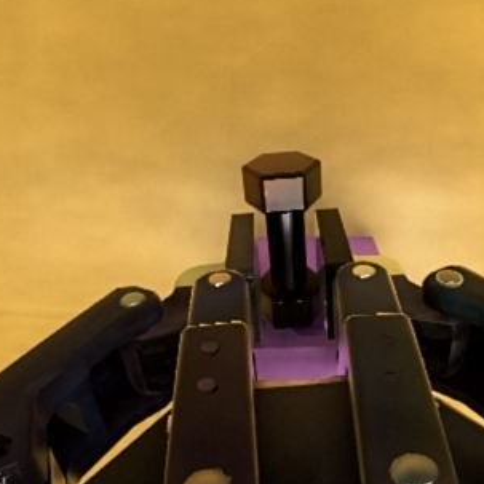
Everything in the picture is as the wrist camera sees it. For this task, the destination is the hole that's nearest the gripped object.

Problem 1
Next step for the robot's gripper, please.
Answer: Tilt the gripped object's tail end 4° to the right, pivoting on its leading end. Move the gripped object 8 mm to the right and 3 mm further from the camera. Then slide it straight in.
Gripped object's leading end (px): x=291, y=312
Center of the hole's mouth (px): x=318, y=312
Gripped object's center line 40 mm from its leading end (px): x=283, y=193
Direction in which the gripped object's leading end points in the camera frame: [0.06, 0.85, 0.52]
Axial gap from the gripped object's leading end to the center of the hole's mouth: 1 mm
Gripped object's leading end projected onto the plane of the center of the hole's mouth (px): x=291, y=316
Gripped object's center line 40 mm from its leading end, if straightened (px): x=294, y=191
